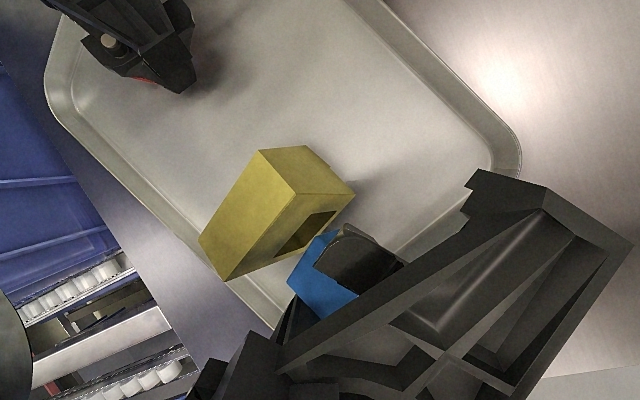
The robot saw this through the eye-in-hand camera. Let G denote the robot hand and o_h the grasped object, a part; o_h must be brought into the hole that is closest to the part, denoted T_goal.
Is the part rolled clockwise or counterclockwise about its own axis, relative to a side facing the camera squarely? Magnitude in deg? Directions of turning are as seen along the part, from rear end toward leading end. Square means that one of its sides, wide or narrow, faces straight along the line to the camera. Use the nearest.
Counterclockwise, 28.7 deg
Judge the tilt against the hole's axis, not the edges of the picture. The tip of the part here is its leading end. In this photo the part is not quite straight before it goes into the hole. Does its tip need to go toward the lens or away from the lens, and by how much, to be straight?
Toward the lens, 4.6°
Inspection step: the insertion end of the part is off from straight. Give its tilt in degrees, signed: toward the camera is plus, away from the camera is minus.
-4.6°
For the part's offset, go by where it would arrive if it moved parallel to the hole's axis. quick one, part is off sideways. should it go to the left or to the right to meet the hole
to the right
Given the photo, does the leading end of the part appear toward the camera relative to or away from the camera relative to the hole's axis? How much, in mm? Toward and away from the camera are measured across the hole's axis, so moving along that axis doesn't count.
Hard to tell from this view: somewhere between 13.0 mm toward and 1.0 mm toward. A closer look or another angle would help.
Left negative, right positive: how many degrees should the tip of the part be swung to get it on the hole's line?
7.8°
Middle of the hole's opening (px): (307, 232)
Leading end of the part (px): (313, 253)
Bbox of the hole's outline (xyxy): [272, 210, 337, 258]
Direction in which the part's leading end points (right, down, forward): [-0.72, -0.58, 0.37]
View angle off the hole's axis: 75.0 deg
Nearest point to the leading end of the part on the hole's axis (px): (321, 249)
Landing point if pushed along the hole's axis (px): (299, 235)
